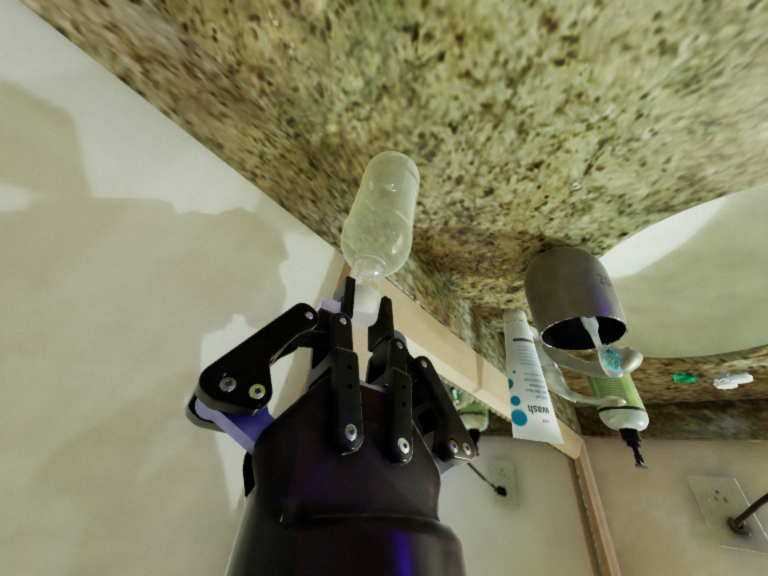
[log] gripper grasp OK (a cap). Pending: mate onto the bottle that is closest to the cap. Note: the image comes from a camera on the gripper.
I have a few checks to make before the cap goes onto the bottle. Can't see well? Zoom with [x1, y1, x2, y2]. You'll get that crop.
[300, 250, 400, 350]
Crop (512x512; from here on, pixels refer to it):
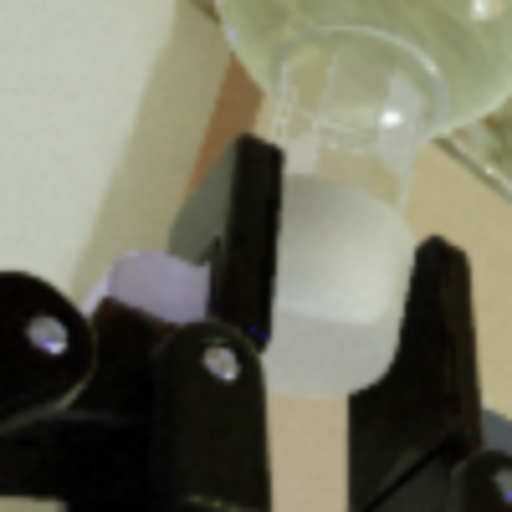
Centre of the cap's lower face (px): (318, 236)
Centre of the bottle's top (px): (335, 182)
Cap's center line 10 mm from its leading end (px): (305, 294)
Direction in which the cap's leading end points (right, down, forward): [0.13, -0.77, 0.62]
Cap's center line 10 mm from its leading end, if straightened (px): (303, 294)
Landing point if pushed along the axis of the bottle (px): (328, 195)
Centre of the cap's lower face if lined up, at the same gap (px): (324, 224)
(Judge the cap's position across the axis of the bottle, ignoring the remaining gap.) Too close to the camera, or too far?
Too far.
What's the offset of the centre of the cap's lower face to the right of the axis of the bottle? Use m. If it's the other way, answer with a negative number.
-0.0005
